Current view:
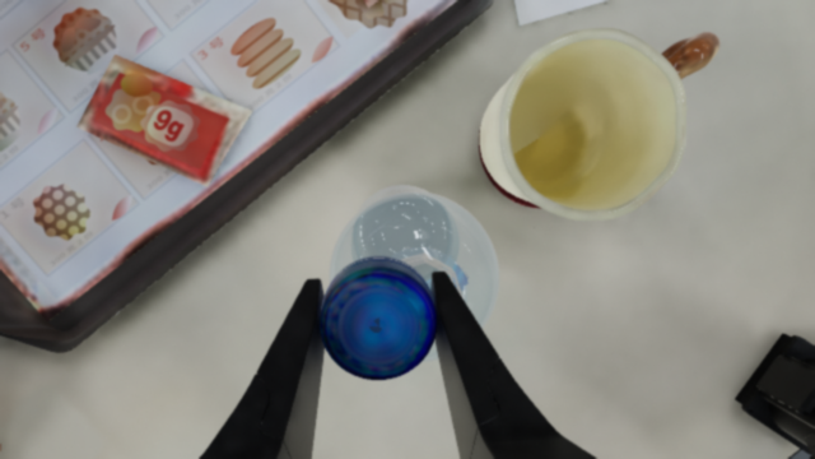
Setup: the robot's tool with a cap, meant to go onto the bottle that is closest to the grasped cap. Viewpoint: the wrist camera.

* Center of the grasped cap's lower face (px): (378, 309)
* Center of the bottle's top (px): (421, 301)
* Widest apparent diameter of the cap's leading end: 110 px
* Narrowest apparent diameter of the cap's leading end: 105 px
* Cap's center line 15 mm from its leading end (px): (378, 326)
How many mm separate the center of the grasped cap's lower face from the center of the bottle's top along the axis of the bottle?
Hard to tell from nearly end-on: about 0 to 16 mm. A look from the side would help.
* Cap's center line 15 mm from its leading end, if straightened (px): (377, 323)
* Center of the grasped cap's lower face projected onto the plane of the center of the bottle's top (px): (379, 299)
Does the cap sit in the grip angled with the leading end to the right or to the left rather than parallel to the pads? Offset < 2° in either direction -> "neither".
neither
